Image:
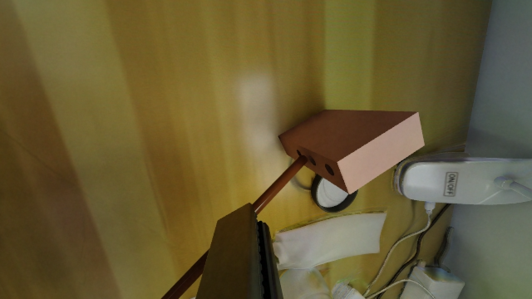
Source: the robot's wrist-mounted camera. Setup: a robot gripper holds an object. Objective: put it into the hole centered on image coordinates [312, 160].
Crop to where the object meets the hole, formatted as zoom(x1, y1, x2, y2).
zoom(250, 110, 350, 210)
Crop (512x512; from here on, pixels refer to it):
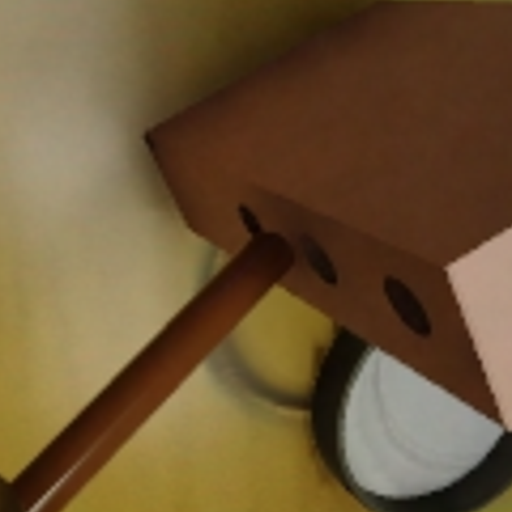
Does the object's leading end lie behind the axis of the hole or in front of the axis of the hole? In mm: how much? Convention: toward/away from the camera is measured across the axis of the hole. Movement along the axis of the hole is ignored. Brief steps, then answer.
Leading end at x=277, y=246, hole at x=318, y=259
Gap along the axis ≈ 1.5 mm
Pushed straight in, it lands at x=287, y=240
Its miss has a component of 15.8 px away from the viewer
Scale that way ≈ 2.35 px/mm
Offset = 15.8 / 2.35 = 6.7 mm
Answer: behind, 6.7 mm
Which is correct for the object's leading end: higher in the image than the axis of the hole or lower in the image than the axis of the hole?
higher
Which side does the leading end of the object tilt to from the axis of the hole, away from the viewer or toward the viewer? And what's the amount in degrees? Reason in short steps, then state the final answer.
If it were straight, the object would be seen about 73° from end-on
It's seen about 59° from end-on
Its tail end leans 73 - 59 = 14° toward the viewer, so its leading end points away from the viewer
Answer: away, 14°
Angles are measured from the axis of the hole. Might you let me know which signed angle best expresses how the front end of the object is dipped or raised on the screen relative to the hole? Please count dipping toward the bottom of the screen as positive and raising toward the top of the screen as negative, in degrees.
-13°
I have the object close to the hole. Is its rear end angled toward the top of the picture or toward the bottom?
Bottom
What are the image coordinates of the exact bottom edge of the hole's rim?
x=335, y=285
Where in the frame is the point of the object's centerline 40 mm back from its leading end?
x=73, y=458
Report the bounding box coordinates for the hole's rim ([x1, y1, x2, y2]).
[299, 233, 337, 285]
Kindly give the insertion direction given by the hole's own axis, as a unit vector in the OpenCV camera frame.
[0.86, -0.49, 0.14]
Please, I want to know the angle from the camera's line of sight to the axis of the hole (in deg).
72°
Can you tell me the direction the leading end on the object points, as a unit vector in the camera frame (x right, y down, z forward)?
[0.68, -0.61, 0.41]
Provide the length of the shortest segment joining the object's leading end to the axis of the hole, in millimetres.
7.9 mm
